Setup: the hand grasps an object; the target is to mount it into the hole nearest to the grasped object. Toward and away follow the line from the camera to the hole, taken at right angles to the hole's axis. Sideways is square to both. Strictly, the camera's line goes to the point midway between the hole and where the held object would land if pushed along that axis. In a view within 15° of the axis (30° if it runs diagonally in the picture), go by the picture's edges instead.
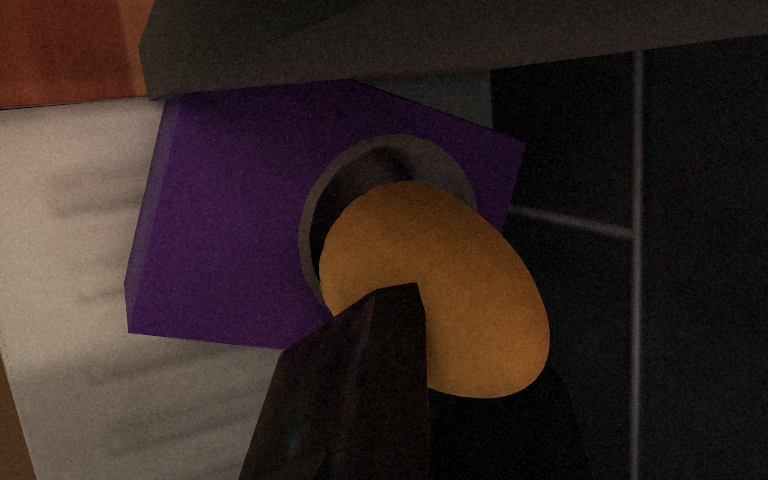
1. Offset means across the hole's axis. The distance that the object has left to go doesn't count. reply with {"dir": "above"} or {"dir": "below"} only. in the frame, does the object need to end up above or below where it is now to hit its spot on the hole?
{"dir": "above"}

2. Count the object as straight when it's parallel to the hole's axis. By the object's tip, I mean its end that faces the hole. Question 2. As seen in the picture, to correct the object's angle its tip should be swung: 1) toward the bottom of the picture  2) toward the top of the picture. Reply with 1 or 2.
1
